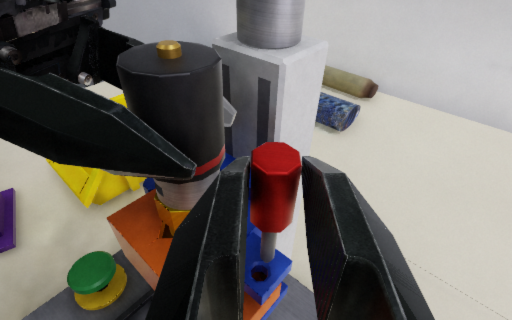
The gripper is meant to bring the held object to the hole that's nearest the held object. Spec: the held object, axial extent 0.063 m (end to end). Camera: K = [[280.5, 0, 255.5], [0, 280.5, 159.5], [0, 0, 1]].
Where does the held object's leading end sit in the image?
(266, 260)
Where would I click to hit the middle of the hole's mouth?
(259, 271)
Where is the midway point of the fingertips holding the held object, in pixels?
(272, 166)
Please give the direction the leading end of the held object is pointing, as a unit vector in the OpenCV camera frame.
[-0.02, 0.74, 0.68]
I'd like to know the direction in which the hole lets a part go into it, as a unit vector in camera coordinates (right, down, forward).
[-0.02, 0.77, 0.63]
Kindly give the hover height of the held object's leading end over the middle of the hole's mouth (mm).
1 mm
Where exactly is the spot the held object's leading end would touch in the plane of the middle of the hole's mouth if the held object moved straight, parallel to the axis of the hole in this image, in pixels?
(266, 262)
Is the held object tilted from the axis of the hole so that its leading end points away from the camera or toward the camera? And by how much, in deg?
away, 3 degrees
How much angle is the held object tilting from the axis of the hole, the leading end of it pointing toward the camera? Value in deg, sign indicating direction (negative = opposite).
-3
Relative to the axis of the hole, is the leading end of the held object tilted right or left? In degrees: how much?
0 degrees
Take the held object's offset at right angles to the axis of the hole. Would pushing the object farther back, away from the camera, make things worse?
Yes
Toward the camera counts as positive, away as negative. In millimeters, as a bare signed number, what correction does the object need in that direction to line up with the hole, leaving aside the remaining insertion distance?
5
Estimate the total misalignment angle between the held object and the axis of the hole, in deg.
3 degrees
